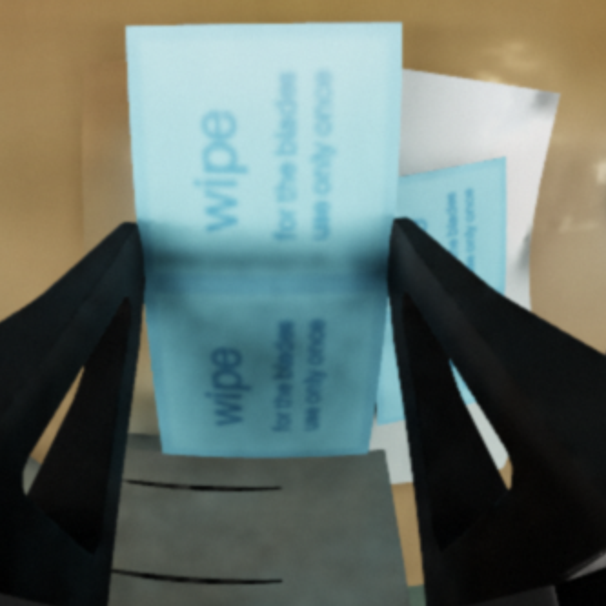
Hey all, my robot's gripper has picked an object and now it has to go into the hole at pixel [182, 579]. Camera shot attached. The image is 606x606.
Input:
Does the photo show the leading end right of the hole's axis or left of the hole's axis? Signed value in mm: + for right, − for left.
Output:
25.3
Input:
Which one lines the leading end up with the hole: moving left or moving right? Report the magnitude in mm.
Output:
Left, 25.3 mm
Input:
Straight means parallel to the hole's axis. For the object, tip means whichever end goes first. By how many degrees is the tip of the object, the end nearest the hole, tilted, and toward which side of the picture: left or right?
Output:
2.1° to the left
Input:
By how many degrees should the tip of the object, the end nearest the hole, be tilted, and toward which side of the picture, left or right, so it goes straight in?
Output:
2.1° to the right
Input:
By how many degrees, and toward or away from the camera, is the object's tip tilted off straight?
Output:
9.7 degrees, toward the camera.
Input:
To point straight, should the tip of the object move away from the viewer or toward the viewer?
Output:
away
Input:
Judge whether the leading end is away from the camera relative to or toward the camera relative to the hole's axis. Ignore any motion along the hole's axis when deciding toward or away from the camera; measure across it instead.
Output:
Away
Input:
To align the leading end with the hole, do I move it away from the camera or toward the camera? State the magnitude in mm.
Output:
Toward, 20.6 mm
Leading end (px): (265, 457)
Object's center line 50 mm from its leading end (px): (266, 295)
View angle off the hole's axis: 20.8 degrees
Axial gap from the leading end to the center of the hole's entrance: 31.0 mm
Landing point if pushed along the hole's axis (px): (265, 509)
